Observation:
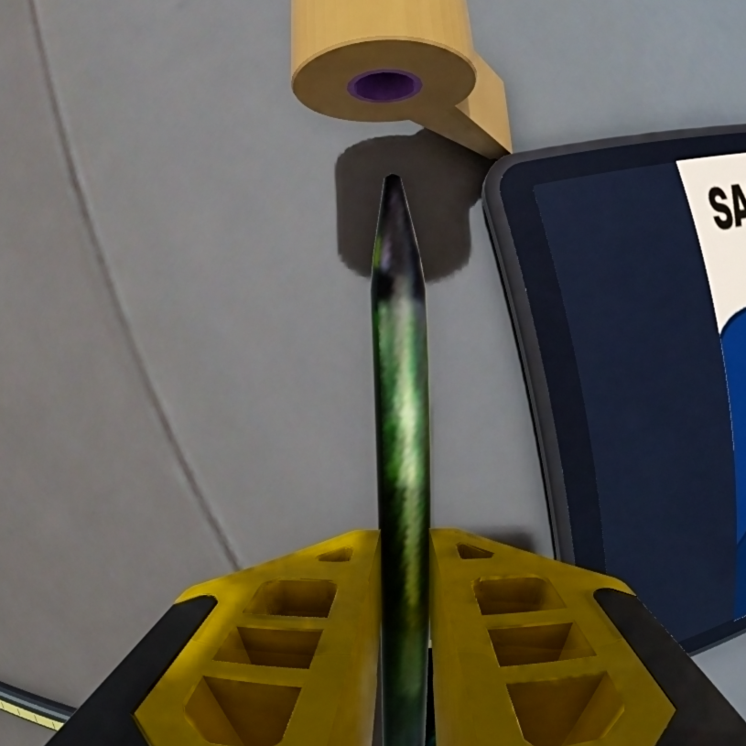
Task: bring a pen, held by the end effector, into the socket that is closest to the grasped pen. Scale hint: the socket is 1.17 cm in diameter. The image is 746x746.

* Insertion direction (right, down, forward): [-0.04, -1.00, -0.06]
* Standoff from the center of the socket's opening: 19.0 mm
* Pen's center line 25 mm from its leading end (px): (399, 313)
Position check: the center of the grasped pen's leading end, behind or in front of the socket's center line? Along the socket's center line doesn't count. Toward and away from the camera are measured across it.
In front
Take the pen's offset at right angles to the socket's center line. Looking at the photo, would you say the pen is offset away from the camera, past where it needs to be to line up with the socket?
No
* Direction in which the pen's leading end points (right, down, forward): [-0.04, -1.00, -0.06]
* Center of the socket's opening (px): (384, 86)
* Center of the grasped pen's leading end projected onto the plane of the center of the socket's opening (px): (386, 79)
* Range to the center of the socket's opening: 10.3 cm
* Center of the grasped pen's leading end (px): (392, 172)
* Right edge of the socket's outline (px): (416, 85)
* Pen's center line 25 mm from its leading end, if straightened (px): (398, 313)
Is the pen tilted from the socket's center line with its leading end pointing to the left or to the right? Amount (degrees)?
0°
